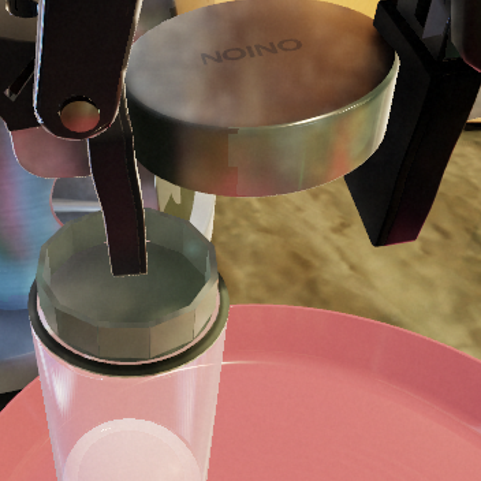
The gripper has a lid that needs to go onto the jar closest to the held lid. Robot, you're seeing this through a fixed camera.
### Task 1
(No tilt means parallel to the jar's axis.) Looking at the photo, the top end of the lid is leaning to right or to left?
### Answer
left
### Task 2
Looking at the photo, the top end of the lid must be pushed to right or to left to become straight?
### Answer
right
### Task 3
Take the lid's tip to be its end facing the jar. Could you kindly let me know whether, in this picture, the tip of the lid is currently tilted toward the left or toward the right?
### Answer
The tip is tilted toward the right.
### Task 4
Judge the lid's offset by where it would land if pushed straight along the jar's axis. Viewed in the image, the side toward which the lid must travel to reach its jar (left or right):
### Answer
Left
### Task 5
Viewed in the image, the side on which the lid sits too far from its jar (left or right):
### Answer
Right
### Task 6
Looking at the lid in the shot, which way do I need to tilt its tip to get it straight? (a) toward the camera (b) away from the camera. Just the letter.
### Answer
a
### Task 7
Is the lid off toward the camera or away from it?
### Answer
away
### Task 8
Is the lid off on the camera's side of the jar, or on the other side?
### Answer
the other side
